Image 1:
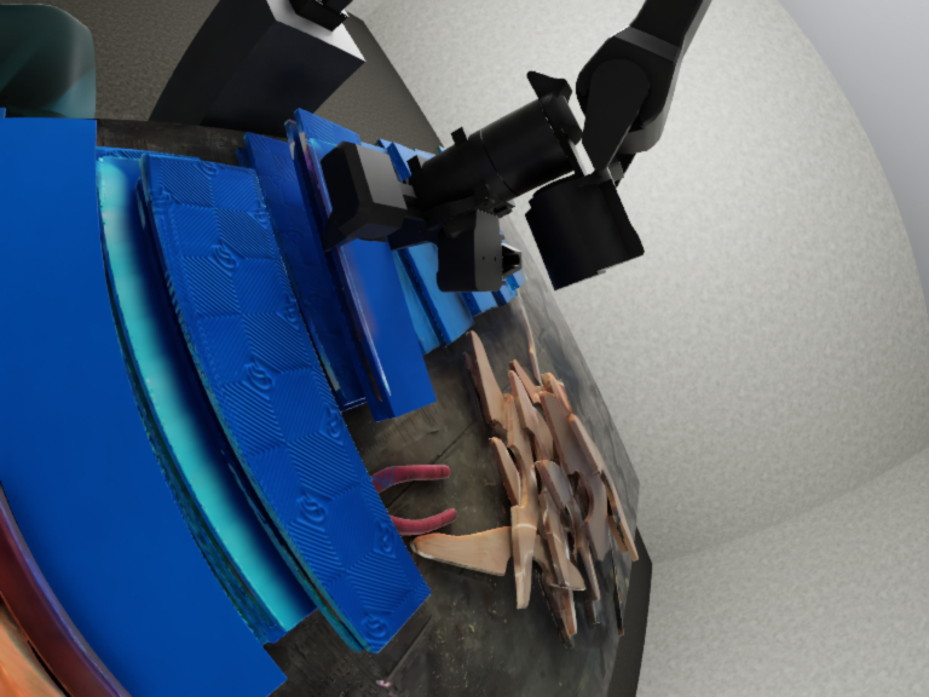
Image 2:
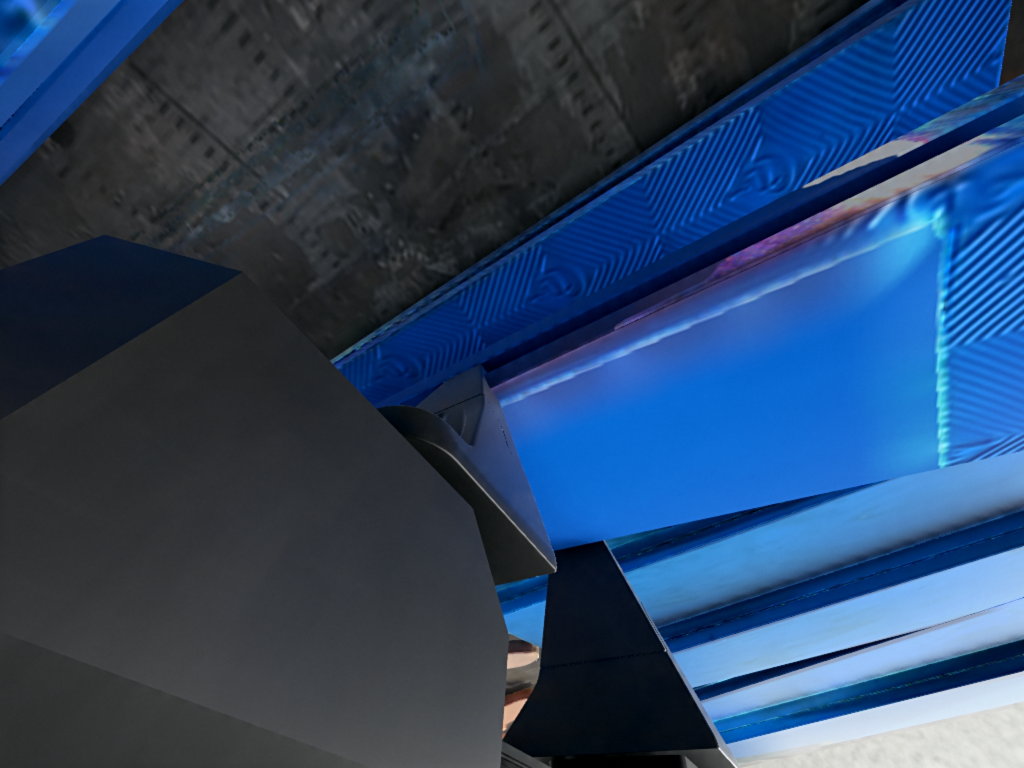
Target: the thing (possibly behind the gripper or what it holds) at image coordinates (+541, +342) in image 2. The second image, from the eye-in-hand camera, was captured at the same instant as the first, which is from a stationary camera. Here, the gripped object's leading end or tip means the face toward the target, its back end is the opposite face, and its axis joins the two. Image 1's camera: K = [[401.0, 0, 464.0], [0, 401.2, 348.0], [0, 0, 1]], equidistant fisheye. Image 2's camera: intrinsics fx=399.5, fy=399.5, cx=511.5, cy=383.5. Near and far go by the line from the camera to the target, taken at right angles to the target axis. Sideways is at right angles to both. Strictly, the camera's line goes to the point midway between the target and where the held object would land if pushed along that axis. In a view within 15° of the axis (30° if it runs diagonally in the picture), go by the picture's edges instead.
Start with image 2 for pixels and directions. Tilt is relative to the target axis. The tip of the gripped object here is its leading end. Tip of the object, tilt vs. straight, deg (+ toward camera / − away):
3°
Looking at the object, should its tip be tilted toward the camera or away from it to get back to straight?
away
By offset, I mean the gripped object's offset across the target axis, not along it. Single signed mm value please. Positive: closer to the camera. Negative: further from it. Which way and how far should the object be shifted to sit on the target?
19
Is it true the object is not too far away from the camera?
No
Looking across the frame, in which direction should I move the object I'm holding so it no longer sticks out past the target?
To the right.
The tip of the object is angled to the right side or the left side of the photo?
It is angled to the right side.
